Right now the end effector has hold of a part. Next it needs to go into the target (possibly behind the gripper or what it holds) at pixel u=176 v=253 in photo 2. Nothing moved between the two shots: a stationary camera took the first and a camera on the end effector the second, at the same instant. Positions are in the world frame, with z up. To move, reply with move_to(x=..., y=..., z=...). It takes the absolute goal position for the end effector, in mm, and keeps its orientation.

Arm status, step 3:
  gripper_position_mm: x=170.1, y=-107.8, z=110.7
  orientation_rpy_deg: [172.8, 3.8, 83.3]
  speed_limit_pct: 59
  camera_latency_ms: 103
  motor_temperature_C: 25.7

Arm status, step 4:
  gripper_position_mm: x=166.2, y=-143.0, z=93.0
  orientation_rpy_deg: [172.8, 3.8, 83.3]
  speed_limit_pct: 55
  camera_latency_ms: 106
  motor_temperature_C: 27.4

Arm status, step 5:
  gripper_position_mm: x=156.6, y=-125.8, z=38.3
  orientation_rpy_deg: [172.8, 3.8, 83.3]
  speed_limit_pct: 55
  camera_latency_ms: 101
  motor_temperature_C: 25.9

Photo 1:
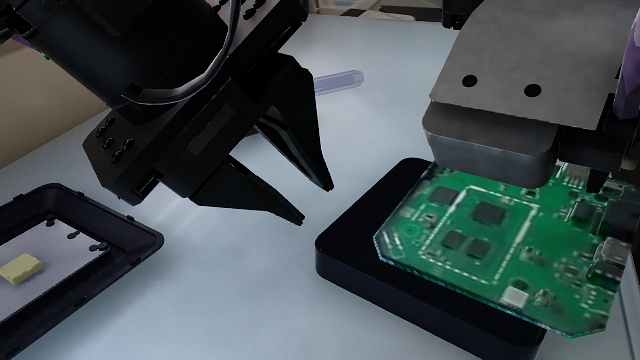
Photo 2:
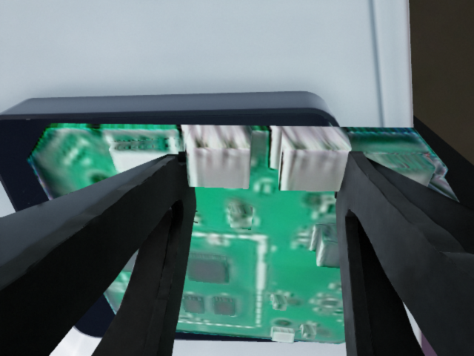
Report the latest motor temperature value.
25.9 C
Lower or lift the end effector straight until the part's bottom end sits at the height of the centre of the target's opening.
move_to(x=156.6, y=-125.8, z=27.2)
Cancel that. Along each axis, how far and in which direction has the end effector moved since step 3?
x=-13.5, y=-18.0, z=-72.4
